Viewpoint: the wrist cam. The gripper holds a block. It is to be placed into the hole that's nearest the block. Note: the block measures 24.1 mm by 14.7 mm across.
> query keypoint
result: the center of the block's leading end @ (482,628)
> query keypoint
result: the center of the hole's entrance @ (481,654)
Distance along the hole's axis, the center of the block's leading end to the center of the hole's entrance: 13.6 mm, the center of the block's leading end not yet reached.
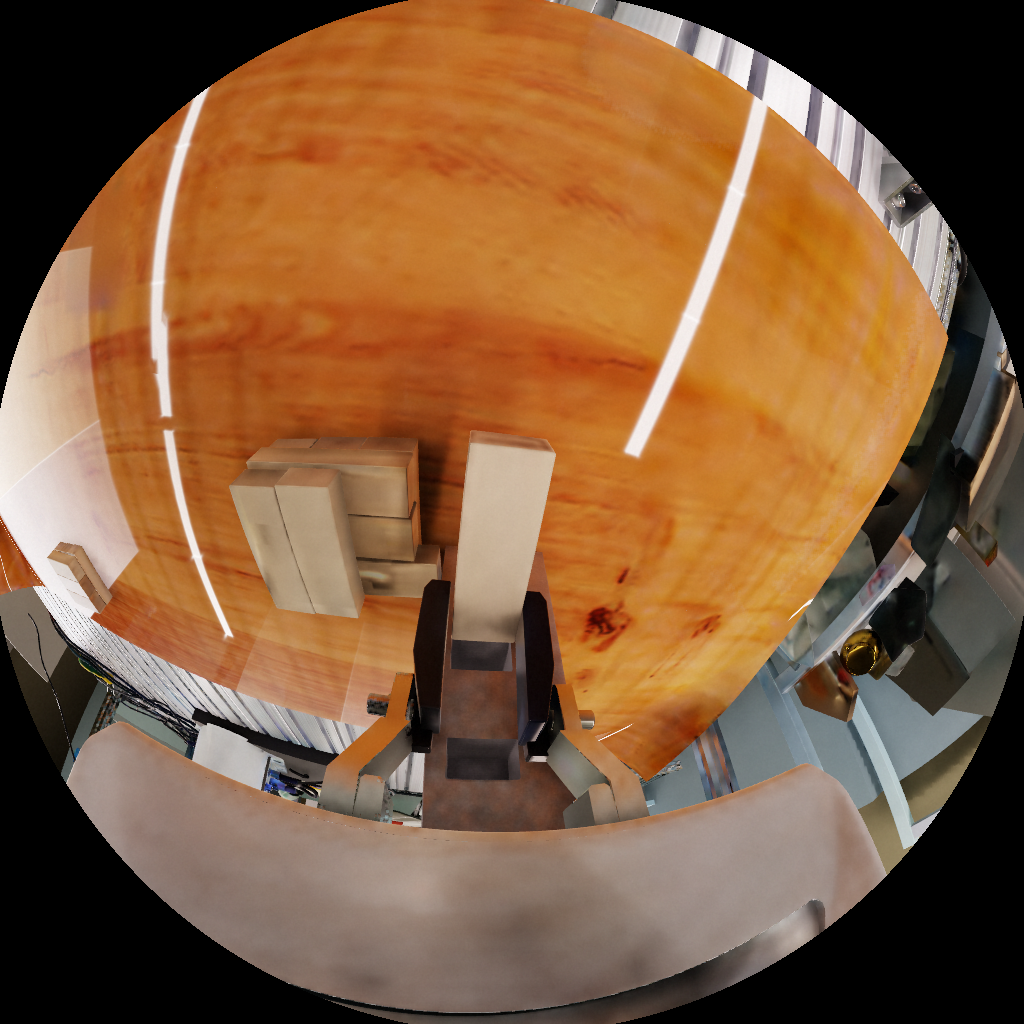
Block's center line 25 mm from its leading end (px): (490,579)
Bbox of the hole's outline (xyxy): [449, 637, 512, 671]
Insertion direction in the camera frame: [-0.14, 0.82, 0.56]
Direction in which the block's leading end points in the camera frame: [-0.15, 0.88, 0.44]
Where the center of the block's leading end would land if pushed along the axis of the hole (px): (480,647)
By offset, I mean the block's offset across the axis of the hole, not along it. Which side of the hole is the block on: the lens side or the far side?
the far side
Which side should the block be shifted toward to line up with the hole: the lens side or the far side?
the lens side
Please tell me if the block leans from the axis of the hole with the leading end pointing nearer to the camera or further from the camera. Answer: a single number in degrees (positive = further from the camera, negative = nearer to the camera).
-8
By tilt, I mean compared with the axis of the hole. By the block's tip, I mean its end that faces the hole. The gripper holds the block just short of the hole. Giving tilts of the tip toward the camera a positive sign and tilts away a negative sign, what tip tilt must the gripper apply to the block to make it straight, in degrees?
-8°
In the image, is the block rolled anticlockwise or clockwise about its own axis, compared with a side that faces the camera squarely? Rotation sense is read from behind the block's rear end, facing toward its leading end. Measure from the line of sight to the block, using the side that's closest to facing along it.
Anticlockwise
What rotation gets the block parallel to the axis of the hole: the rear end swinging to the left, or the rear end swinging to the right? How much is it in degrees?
1° left
